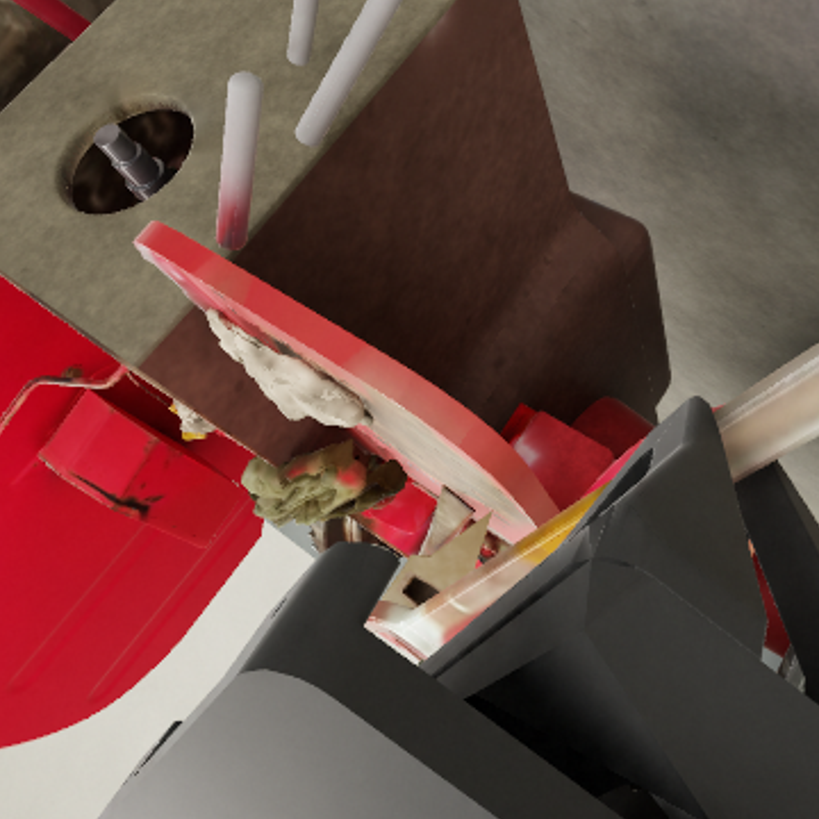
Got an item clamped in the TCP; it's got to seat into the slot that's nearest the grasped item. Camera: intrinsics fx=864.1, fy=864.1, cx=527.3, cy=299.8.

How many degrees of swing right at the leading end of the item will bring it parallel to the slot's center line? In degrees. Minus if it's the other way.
23
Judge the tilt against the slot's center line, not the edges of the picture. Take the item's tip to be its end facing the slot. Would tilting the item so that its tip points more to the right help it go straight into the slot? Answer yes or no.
yes
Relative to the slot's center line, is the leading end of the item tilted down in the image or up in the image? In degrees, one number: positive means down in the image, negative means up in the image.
14
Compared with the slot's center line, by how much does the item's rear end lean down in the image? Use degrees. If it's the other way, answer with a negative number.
-14
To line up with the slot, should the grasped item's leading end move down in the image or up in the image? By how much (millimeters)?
up, 11 mm
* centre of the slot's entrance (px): (432, 601)
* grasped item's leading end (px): (390, 651)
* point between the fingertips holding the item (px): (712, 442)
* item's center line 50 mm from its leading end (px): (446, 617)
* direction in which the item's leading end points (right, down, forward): [-0.45, 0.50, 0.74]
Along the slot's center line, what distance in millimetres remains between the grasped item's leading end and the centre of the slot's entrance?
Unclear from nearly end-on: about 246 to 307 mm. A look from the side would settle it.
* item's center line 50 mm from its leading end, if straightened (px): (377, 664)
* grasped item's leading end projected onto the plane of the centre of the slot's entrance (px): (423, 619)
